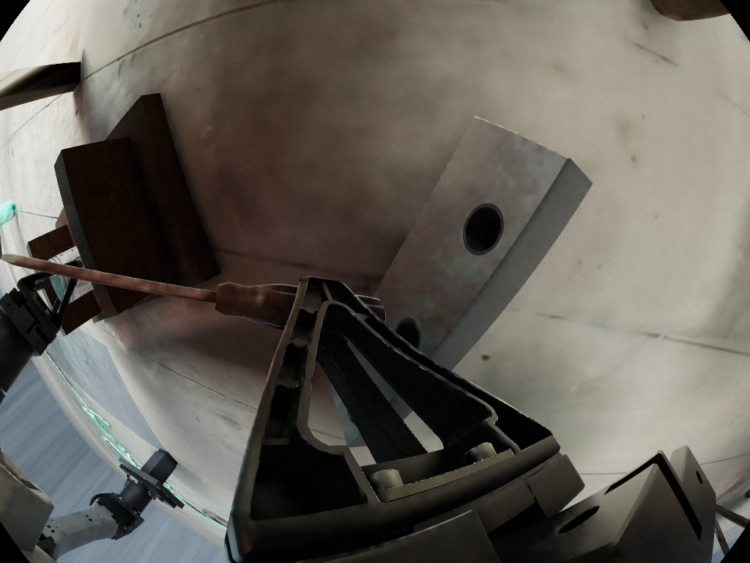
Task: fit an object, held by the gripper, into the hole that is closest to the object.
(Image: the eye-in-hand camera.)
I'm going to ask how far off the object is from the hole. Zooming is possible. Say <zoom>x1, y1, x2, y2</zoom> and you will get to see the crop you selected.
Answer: <zoom>240, 250, 500, 510</zoom>
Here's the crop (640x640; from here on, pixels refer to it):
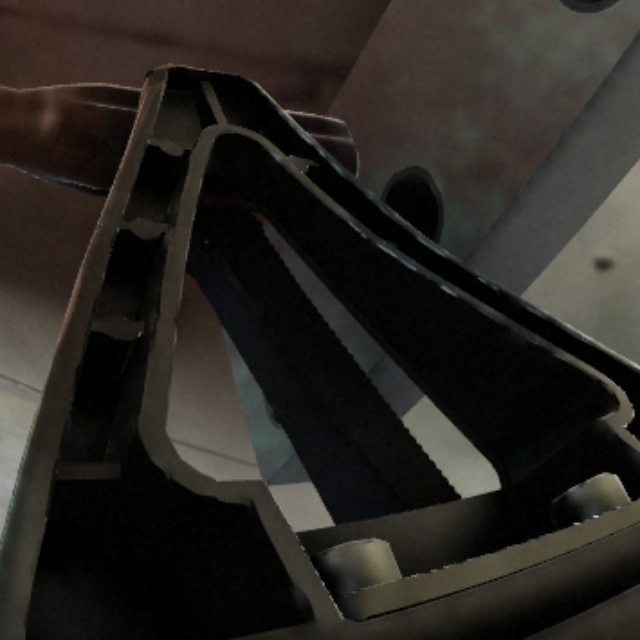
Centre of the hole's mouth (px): (407, 221)
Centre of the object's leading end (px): (342, 169)
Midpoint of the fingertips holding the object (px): (181, 129)
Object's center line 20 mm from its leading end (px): (211, 154)
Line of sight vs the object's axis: 59°
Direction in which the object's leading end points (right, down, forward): [0.86, 0.15, 0.48]
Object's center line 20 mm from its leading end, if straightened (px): (212, 152)
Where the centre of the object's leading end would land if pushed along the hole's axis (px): (420, 178)
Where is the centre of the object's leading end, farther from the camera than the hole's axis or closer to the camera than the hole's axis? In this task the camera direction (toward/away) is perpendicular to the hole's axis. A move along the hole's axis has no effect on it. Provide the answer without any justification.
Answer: Closer
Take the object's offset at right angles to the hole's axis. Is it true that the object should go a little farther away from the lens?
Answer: Yes
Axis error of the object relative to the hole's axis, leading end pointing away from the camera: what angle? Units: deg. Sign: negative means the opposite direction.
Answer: -1
